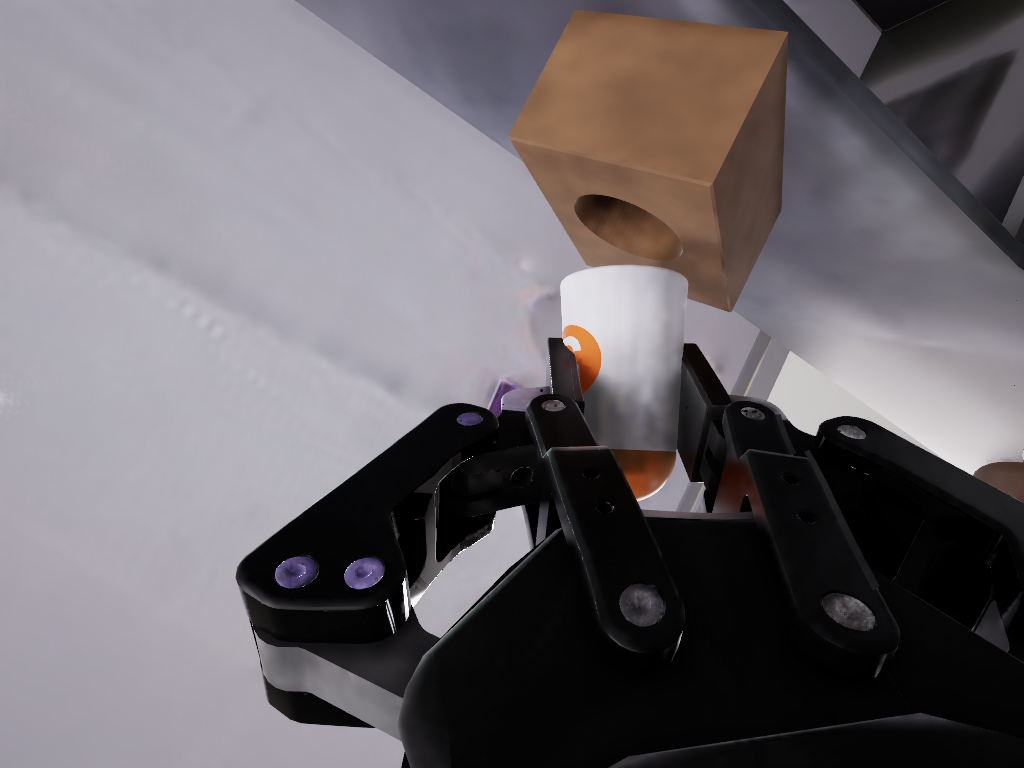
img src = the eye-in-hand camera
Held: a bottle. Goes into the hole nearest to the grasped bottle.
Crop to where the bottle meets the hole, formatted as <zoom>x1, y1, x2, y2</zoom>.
<zoom>430, 140, 850, 560</zoom>
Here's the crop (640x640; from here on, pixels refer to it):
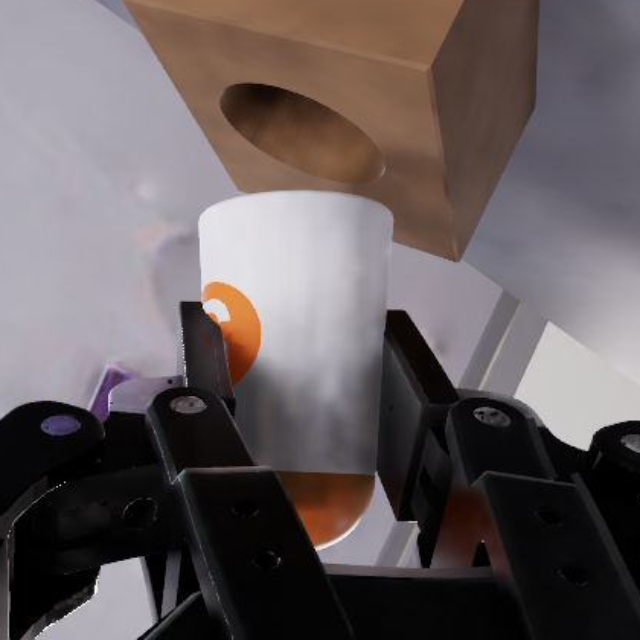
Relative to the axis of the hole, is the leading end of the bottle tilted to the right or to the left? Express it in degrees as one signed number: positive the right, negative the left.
-25
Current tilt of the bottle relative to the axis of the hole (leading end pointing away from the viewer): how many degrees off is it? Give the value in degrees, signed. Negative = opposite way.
+1
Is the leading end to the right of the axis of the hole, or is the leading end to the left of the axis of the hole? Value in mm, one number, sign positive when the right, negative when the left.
+6.1
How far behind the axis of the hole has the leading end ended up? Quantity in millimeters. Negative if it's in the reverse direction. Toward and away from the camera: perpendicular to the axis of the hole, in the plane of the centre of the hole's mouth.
-14.8
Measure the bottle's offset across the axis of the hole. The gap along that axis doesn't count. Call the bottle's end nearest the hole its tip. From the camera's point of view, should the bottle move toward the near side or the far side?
Toward the far side.
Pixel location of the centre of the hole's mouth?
(300, 136)
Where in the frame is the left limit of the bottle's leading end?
(199, 215)
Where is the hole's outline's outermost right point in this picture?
(382, 175)
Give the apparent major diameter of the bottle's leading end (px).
194
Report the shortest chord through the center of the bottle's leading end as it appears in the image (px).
55
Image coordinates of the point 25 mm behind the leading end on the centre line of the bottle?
(292, 354)
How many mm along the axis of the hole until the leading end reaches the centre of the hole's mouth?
20.3 mm
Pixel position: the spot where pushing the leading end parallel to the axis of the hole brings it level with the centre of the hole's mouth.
(343, 122)
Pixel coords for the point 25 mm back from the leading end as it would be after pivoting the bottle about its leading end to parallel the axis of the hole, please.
(233, 340)
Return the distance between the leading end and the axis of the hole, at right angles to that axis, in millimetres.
16.0
